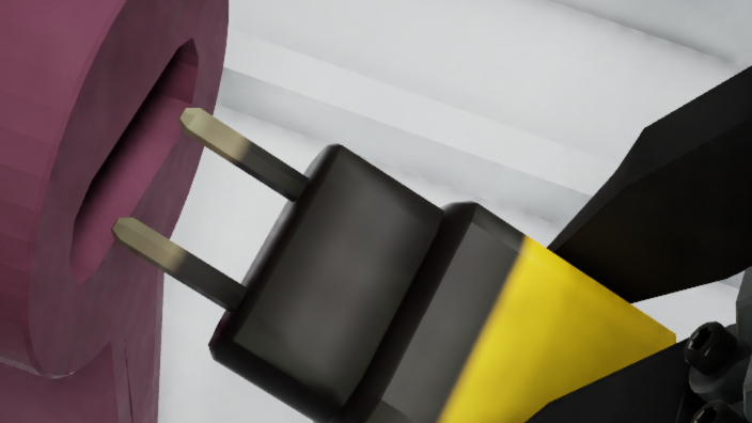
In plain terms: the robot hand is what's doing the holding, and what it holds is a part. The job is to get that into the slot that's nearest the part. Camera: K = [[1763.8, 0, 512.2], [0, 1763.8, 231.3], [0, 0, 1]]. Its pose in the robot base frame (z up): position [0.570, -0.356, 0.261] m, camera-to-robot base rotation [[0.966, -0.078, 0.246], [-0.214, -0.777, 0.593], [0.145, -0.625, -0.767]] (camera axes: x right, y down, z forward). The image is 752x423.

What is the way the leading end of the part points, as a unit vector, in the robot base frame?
[-0.80, 0.43, 0.42]
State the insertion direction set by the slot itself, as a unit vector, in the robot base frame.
[-0.87, 0.50, 0.00]
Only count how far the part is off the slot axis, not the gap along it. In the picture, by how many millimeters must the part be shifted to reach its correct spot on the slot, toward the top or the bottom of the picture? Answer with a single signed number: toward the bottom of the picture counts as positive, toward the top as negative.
-1 mm
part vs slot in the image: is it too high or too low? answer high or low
low
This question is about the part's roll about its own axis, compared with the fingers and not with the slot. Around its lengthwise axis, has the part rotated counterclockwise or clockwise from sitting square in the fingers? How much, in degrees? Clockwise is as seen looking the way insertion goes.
Counterclockwise, 16.3°
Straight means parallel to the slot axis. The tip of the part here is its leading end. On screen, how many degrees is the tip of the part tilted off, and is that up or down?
13.5°, up
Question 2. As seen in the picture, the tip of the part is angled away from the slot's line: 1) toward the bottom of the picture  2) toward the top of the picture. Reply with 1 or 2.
2
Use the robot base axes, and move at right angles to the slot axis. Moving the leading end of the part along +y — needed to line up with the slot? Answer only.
Yes
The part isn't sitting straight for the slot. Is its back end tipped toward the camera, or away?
Away
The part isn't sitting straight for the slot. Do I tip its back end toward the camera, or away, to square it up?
Toward
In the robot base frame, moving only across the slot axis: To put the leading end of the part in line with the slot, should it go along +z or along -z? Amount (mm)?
-z, 1 mm
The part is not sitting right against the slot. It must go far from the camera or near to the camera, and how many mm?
Far from the camera, by 2 mm.
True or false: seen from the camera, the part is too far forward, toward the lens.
True
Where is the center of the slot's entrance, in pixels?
(137, 158)
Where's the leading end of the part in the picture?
(148, 168)
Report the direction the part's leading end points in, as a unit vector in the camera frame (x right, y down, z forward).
[-0.81, -0.53, -0.26]
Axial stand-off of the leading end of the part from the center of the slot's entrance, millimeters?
3 mm
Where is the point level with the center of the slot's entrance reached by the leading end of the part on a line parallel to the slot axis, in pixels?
(130, 161)
